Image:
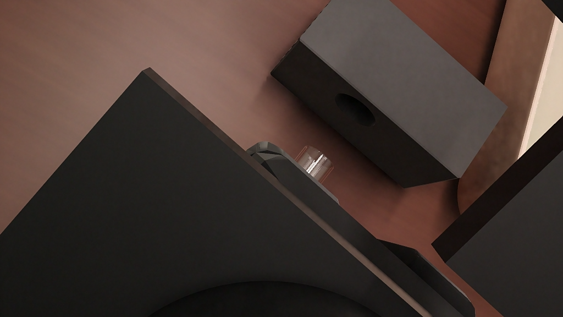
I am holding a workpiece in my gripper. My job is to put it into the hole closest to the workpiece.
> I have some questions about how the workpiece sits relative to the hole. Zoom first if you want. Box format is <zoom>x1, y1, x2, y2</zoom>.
<zoom>250, 70, 390, 210</zoom>
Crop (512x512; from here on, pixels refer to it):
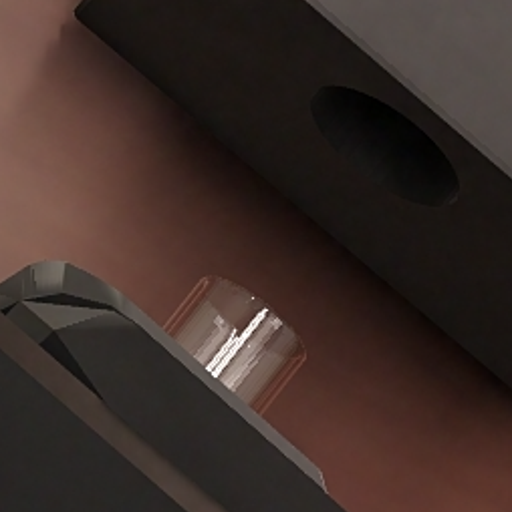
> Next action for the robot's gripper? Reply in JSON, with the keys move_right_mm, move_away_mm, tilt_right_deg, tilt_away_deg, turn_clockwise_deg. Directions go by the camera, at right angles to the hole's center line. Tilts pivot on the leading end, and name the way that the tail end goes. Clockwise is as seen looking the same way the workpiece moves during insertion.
{"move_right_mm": -0.1, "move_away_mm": 0.2, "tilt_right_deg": 1, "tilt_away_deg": 0, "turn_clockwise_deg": 0}
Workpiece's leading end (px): [253, 318]
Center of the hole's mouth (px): [383, 147]
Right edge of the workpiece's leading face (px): [305, 358]
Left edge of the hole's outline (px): [312, 93]
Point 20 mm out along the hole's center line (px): [259, 310]
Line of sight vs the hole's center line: 66°
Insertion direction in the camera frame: [0.59, -0.76, 0.27]
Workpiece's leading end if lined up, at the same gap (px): [252, 318]
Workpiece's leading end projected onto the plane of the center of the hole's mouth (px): [384, 146]
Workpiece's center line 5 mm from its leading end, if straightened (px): [221, 360]
